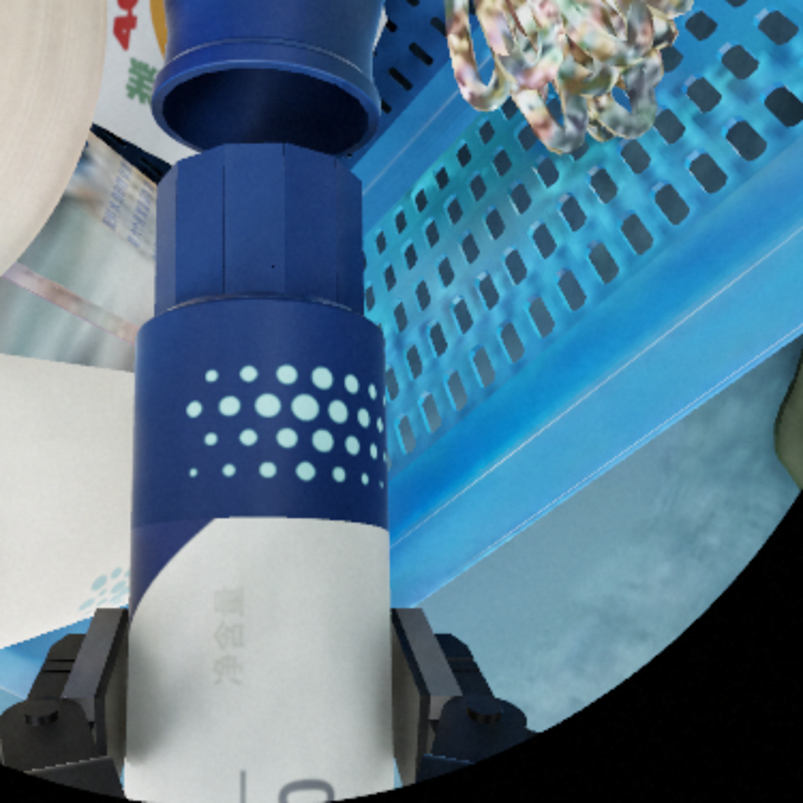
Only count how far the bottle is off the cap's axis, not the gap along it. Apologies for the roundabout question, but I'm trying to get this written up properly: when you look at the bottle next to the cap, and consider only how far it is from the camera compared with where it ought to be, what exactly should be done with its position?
Move it farther from the camera
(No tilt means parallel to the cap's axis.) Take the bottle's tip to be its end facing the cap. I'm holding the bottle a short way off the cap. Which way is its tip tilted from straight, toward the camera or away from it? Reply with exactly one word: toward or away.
away
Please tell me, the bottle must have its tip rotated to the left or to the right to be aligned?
To the right.
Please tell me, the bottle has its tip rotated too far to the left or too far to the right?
Too far to the left.
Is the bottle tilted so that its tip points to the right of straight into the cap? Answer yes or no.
no
